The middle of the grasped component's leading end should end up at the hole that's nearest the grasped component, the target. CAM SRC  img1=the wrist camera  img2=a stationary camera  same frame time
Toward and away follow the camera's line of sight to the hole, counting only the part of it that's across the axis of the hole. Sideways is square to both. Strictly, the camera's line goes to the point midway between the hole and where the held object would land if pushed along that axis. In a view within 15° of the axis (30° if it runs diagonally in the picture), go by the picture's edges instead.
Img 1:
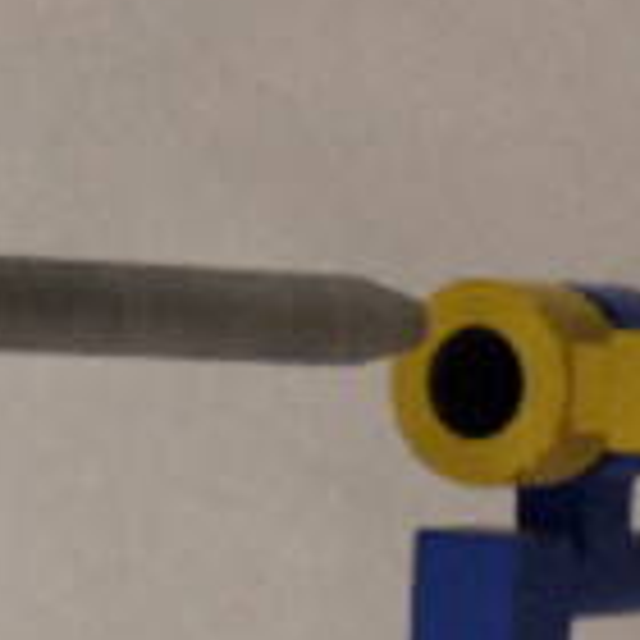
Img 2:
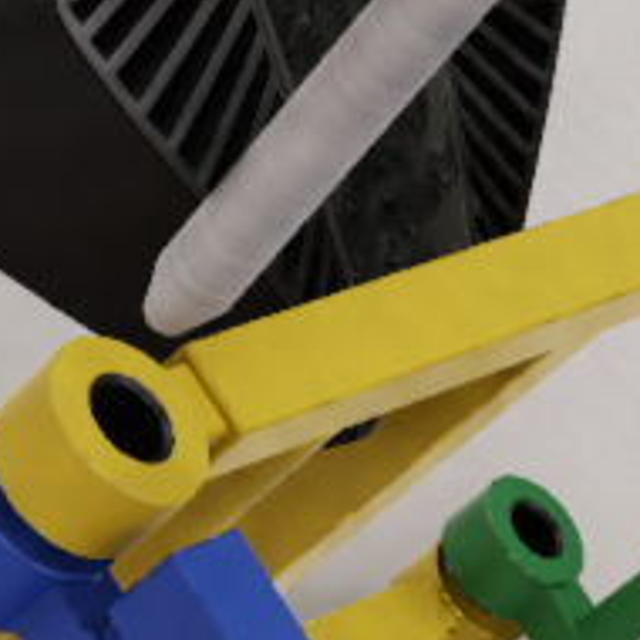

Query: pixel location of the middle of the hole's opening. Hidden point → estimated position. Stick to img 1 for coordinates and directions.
[474, 382]
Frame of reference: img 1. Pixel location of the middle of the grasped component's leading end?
[411, 323]
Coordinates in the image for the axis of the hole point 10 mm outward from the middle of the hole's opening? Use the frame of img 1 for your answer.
[390, 383]
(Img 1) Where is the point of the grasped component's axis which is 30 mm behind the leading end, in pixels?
[37, 305]
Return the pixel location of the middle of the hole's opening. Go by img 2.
[132, 417]
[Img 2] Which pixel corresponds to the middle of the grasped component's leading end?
[166, 314]
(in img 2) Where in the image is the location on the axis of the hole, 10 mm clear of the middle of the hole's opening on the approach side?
[219, 341]
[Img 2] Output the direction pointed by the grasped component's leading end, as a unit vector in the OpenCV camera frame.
[-0.42, 0.45, 0.78]
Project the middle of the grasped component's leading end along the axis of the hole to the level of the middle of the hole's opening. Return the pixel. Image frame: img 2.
[101, 372]
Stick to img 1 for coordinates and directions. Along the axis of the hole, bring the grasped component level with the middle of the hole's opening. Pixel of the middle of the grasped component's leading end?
[474, 324]
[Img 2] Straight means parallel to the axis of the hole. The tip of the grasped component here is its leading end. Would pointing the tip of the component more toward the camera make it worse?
No
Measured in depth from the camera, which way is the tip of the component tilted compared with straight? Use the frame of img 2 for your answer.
Away from the camera
